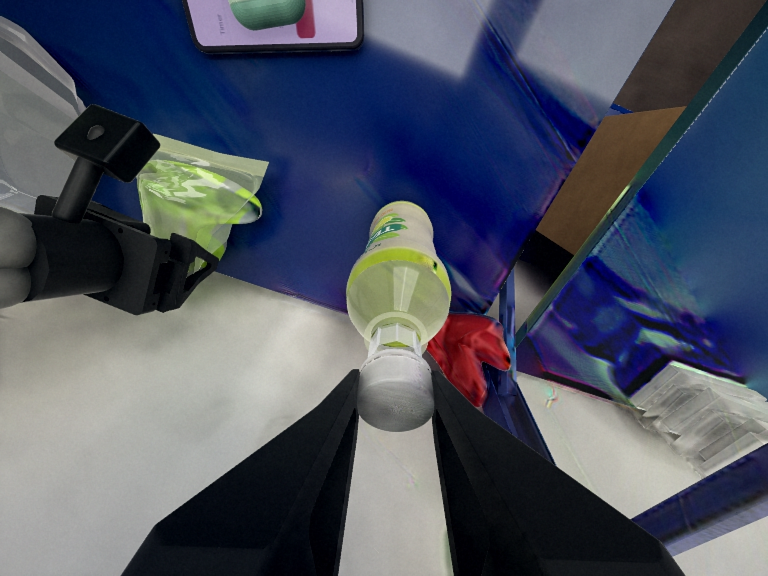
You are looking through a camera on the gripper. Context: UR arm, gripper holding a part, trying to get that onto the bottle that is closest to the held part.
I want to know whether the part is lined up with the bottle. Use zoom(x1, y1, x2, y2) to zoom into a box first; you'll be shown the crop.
zoom(350, 320, 460, 430)
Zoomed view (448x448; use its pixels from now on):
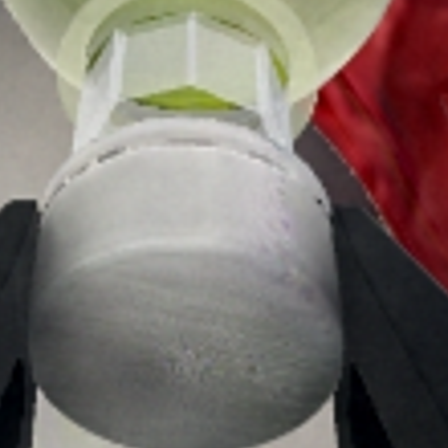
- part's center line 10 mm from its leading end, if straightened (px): (183,308)
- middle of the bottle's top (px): (184,162)
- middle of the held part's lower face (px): (185,230)
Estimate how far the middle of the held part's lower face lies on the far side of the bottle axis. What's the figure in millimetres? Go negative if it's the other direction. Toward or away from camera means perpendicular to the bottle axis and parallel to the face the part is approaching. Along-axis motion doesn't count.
+2
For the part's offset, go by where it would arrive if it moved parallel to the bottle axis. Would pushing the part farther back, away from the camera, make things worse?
Yes
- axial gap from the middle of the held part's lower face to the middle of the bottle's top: 8 mm
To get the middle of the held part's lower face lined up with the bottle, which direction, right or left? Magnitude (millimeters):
0 mm
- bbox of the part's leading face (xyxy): [39, 117, 333, 329]
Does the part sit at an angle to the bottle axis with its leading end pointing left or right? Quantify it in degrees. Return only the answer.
0.5° left
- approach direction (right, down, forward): [0.05, -0.47, 0.88]
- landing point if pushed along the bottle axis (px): (186,175)
